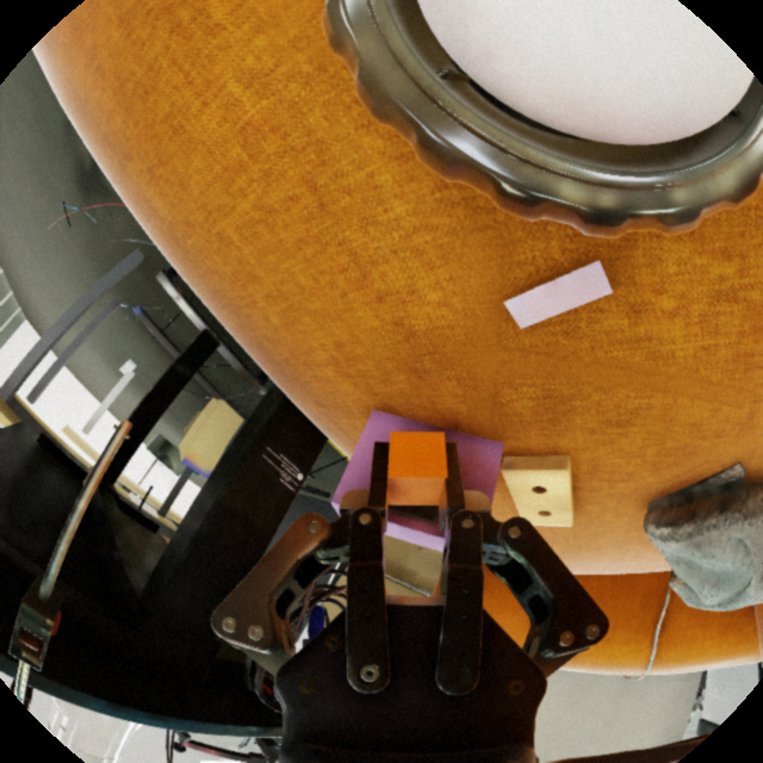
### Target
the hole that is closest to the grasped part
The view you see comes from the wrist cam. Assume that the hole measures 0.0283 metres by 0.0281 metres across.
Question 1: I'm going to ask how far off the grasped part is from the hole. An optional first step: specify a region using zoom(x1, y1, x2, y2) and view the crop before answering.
zoom(340, 440, 470, 570)
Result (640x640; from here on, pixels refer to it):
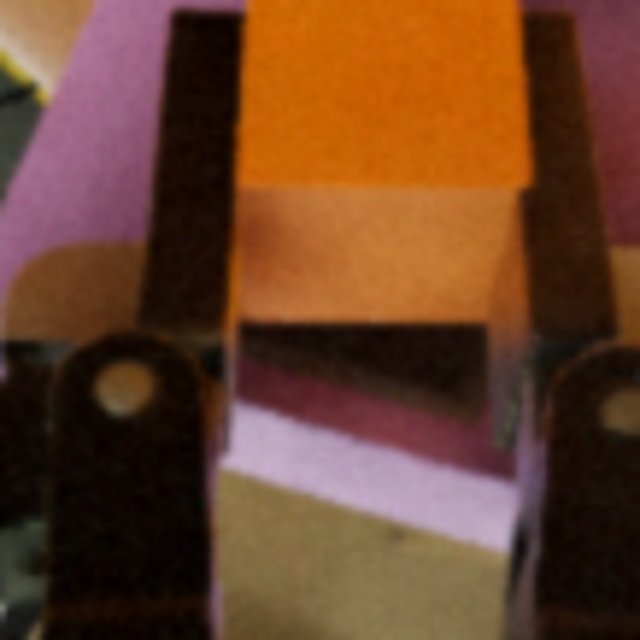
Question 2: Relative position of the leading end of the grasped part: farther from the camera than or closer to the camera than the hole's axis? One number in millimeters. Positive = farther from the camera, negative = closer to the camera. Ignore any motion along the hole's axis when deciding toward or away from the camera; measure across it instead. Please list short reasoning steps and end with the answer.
Leading end at [373, 213], hole at [370, 236]
Gap along the axis ≈ 5.4 mm
Pushed straight in, it lands at [372, 232]
Its miss has a component of 3.5 px farther from the camera
Scale that way ≈ 8.9 px/mm
Offset = 3.5 / 8.9 = 0.4 mm
Answer: 0.4
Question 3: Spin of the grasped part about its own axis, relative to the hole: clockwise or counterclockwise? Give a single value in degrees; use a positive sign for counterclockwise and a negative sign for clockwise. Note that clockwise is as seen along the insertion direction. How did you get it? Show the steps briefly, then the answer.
Across its leading end, its midline runs from [248, 211] to [496, 214]
Matched to the hole, that would run from [256, 180] to [492, 245]
So it's rolled about 17° counterclockwise
Answer: 17
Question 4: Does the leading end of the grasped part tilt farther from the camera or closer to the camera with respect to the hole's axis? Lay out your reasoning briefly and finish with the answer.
If it were straight, the grasped part would be seen about 21° from end-on
It's seen about 31° from end-on
Its back end leans 31 - 21 = 10° farther from the camera, so its leading end points closer to the camera
Answer: closer
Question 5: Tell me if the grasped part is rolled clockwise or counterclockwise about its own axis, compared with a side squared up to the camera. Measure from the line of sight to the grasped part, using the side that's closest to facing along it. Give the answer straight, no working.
counterclockwise
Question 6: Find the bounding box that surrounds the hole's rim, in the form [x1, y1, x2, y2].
[195, 84, 535, 398]
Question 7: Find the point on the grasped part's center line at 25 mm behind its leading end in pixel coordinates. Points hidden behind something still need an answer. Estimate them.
[384, 69]
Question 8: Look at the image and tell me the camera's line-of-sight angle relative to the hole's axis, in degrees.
21°
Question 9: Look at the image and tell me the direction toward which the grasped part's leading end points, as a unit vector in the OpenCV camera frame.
[0.04, 0.75, 0.66]
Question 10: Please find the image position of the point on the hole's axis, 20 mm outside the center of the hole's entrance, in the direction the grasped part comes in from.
[374, 160]
